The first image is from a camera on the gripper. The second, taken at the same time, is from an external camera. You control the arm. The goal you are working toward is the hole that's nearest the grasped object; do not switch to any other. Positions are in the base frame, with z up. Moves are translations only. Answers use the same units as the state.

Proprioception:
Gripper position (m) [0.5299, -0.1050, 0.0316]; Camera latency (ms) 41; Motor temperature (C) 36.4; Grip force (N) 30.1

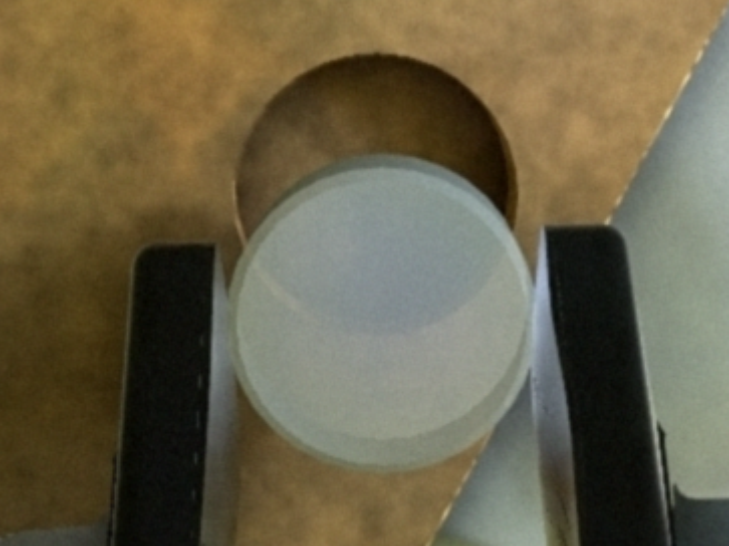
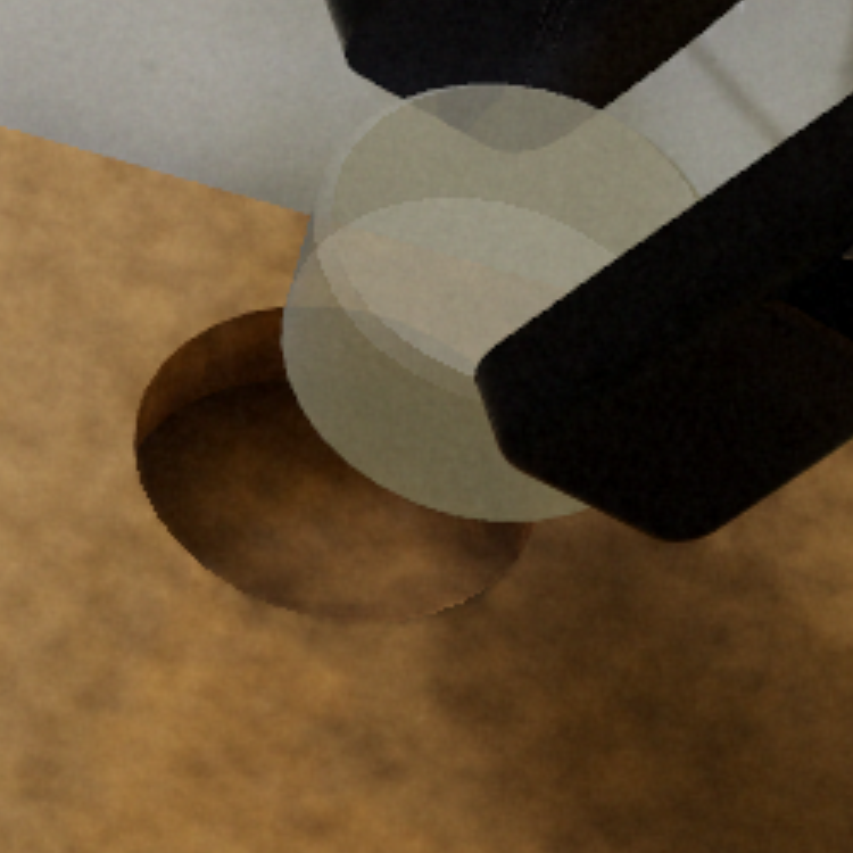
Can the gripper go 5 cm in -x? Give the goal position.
[0.4799, -0.1050, 0.0316]
